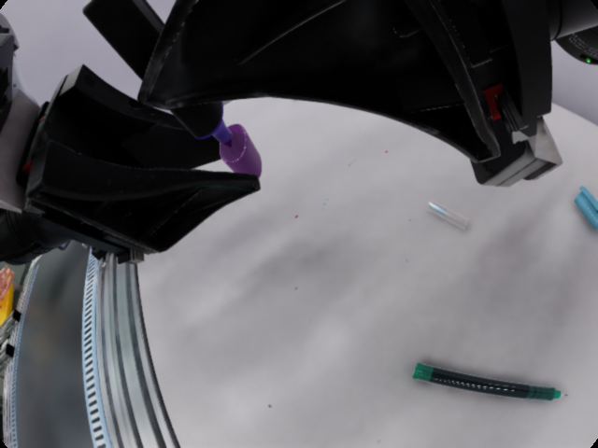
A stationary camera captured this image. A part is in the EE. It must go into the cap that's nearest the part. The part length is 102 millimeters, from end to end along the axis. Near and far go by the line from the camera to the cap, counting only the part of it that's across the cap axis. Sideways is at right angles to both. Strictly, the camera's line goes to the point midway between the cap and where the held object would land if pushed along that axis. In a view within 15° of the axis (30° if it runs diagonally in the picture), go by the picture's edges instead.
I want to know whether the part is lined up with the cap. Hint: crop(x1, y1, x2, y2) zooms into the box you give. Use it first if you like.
crop(190, 120, 290, 220)
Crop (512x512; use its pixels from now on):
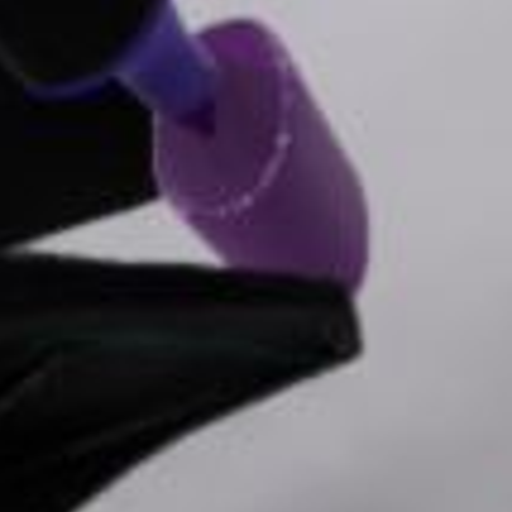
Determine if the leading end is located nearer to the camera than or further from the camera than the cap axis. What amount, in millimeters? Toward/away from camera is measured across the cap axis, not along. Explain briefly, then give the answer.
Leading end at [210, 121], cap at [220, 112]
Gap along the axis ≈ 2.9 mm
Pushed straight in, it lands at [221, 134]
Its miss has a component of 19.0 px nearer to the camera
Scale that way ≈ 6.69 px/mm
Offset = 19.0 / 6.69 = 2.8 mm
=> 2.8 mm nearer
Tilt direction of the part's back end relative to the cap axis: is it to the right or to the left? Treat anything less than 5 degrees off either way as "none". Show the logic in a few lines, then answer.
Leading end at [210, 121]
20 mm back along its center line: [121, 13]
If it were straight, that would be at [128, 10]
The difference has a component of 7.5 px to the left
At about 10.66 px/mm, that's 7.5 / 10.66 = 0.7 mm
Its back end leans asin(0.7 / 20) = 2° that way, so its leading end points to the right
=> none
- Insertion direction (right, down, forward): [0.17, 0.27, 0.95]
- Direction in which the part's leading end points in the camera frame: [0.21, 0.26, 0.94]
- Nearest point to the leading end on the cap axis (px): [209, 98]
